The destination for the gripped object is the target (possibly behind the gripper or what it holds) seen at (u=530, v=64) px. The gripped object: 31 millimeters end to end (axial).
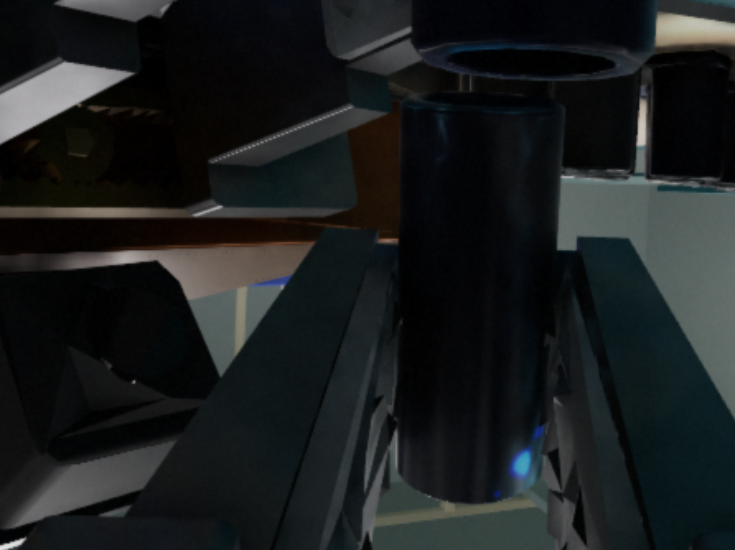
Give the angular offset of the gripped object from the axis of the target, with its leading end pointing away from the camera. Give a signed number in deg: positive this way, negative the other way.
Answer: -12

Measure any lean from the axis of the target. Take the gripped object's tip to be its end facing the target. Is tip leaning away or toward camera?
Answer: toward

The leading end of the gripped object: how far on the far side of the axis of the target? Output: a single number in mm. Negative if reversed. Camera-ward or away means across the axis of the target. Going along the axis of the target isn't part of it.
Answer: -3.2
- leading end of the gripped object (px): (483, 99)
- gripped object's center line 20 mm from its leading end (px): (474, 344)
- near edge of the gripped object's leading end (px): (480, 108)
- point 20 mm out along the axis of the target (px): (519, 313)
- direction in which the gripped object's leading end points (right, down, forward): [0.04, -0.97, -0.23]
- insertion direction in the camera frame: [0.05, -1.00, -0.02]
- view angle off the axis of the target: 81 degrees
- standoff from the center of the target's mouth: 3.3 mm
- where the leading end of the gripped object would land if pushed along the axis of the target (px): (485, 55)
